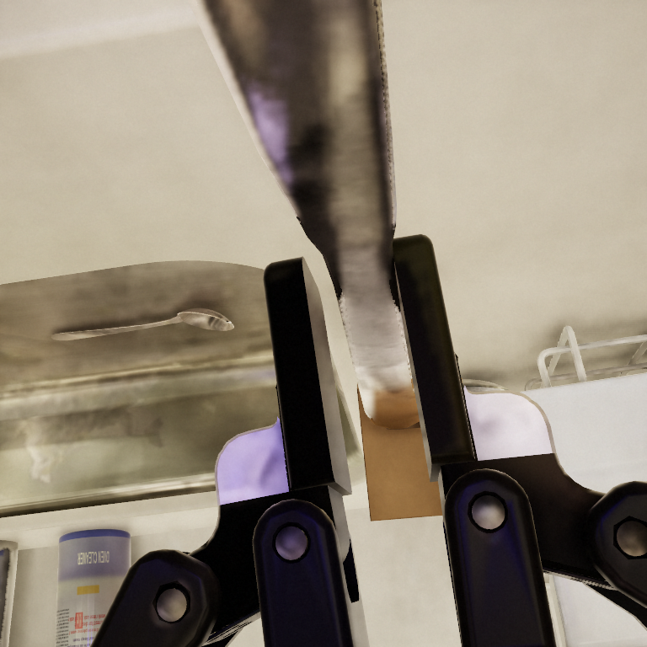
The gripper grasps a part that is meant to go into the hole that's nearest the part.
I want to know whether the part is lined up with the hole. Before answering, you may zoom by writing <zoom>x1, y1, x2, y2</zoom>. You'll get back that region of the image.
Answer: <zoom>250, 320, 570, 640</zoom>
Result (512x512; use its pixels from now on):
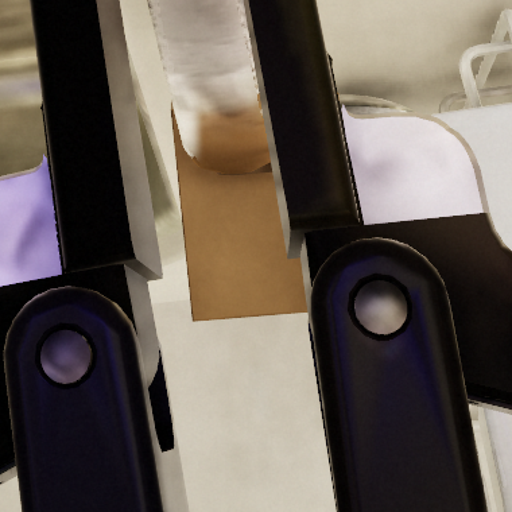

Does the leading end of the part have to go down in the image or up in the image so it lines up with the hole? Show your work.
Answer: Leading end at (237, 165), hole at (258, 156)
Gap along the axis ≈ 4.4 mm
Pushed straight in, it lands at (236, 159)
Its miss has a component of 3.6 px down in the image
Scale that way ≈ 5.33 px/mm
Offset = 3.6 / 5.33 = 0.7 mm
So: Up

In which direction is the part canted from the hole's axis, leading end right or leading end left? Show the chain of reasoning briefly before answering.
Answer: Leading end at (237, 165)
50 mm back along its center line: (215, 77)
If it were straight, that would be at (251, 253)
The difference has a component of 36.2 px left
At about 7.09 px/mm, that's 36.2 / 7.09 = 5.1 mm
Its rear end leans asin(5.1 / 50) = 6° that way, so its leading end points right
So: Right

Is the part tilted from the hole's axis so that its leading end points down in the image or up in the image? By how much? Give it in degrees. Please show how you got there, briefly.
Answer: Leading end at (237, 165)
50 mm back along its center line: (215, 77)
If it were straight, that would be at (251, 253)
The difference has a component of 164.8 px up in the image
At about 6.9 px/mm, that's 164.8 / 6.9 = 23.9 mm
Its rear end leans asin(23.9 / 50) = 29° that way, so its leading end points down in the image
So: Down, 29 degrees

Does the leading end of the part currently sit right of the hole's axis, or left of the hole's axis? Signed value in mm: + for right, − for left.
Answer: -4.2

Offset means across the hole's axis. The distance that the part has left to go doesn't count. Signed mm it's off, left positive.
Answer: 4.2 mm

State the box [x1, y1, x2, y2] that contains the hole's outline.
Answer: [211, 137, 306, 175]

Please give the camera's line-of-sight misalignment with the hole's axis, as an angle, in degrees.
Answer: 14 degrees
